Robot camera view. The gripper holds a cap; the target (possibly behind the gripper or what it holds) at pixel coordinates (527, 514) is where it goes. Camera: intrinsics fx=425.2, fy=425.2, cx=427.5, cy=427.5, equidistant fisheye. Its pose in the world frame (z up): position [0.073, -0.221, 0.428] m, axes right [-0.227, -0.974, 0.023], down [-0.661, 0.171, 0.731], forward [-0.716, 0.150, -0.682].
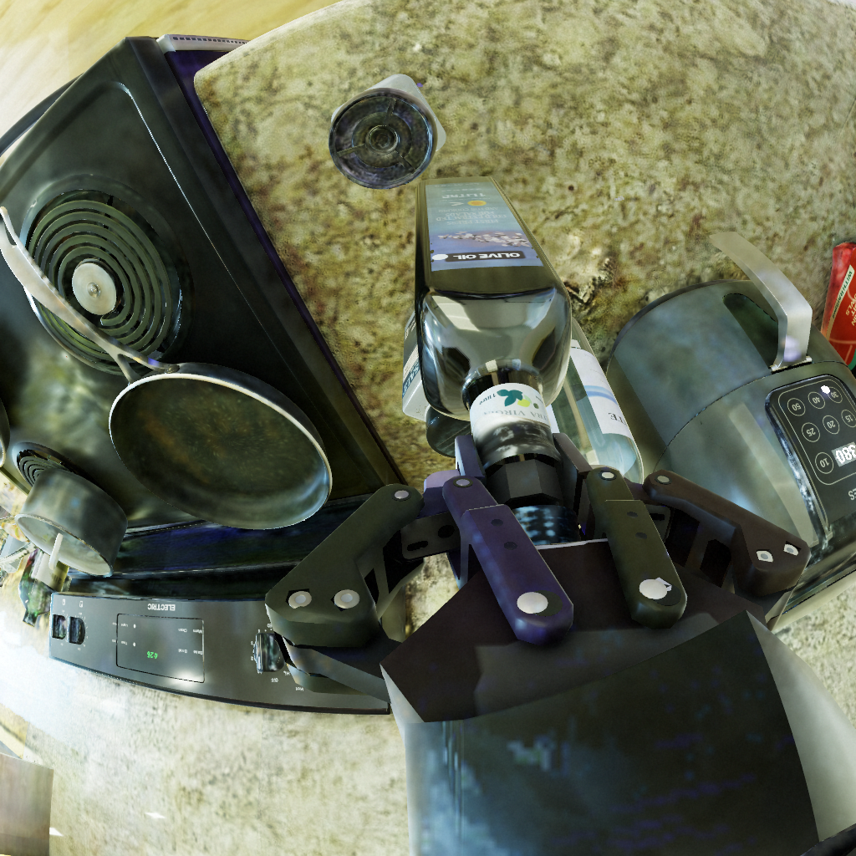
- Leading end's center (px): [529, 523]
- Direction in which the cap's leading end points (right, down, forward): [-0.02, -0.84, 0.55]
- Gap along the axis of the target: 5.3 mm
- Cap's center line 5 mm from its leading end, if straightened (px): [531, 536]
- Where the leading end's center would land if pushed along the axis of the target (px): [526, 510]
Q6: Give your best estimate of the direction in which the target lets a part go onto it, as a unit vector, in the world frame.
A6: [0.00, 0.00, -1.00]
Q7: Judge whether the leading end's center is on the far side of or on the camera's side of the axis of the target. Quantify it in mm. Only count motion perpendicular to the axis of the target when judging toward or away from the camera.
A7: 3.4 mm to the camera's side
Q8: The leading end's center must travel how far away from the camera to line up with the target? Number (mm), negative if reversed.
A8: 3.4
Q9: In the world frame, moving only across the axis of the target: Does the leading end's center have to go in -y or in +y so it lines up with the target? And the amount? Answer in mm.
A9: 0.3 mm -y
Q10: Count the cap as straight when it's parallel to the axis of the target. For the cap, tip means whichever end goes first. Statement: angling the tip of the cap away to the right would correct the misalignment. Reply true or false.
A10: false
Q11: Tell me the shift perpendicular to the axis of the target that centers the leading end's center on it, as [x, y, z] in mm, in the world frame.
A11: [-3.4, -0.3, 0.0]
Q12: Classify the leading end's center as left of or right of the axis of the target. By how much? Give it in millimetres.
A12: 0.1 mm left
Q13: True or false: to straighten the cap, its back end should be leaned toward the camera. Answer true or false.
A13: true
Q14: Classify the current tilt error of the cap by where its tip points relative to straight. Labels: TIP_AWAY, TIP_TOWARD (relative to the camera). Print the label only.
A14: TIP_TOWARD
